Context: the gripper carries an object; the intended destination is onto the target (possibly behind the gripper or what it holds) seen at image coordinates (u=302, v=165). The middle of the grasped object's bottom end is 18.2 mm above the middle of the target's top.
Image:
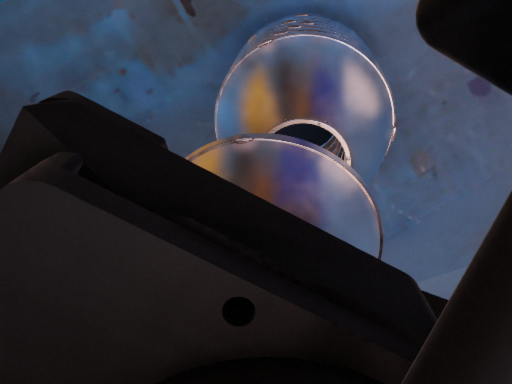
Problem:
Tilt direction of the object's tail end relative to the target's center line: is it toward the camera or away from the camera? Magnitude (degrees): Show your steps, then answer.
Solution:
If it were straight, the object would be seen about 29° from end-on
It's seen about 36° from end-on
Its tail end leans 36 - 29 = 7° away from the camera, so its leading end points toward the camera
Answer: away, 7 deg

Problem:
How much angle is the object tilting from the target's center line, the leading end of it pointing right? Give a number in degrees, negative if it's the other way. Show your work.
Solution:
Leading end at (266, 237)
10 mm back along its center line: (262, 256)
If it were straight, that would be at (264, 253)
The difference has a component of 1.2 px left
At about 3.39 px/mm, that's 1.2 / 3.39 = 0.4 mm
Its tail end leans asin(0.4 / 10) = 2° that way, so its leading end points right
Answer: +2

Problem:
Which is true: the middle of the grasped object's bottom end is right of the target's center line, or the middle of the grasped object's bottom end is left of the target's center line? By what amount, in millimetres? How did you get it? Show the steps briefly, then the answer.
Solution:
Leading end at (266, 237), target at (302, 165)
Gap along the axis ≈ 18.2 mm
Pushed straight on, it lands at (270, 211)
Its miss has a component of 28.4 px left
Scale that way ≈ 3.01 px/mm
Offset = 28.4 / 3.01 = 9.4 mm
Answer: left, 9.4 mm

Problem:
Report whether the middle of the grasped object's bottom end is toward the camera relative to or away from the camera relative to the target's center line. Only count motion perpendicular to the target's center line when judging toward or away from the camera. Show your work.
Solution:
Leading end at (266, 237), target at (302, 165)
Gap along the axis ≈ 18.2 mm
Pushed straight on, it lands at (270, 211)
Its miss has a component of 48.4 px away from the camera
Scale that way ≈ 2.74 px/mm
Offset = 48.4 / 2.74 = 17.7 mm
Answer: away
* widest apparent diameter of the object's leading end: 231 px
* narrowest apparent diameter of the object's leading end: 188 px
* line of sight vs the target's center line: 22 deg
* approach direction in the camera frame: [0.08, -0.42, 0.91]
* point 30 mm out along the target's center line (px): (301, 205)
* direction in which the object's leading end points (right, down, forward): [0.12, -0.51, 0.85]
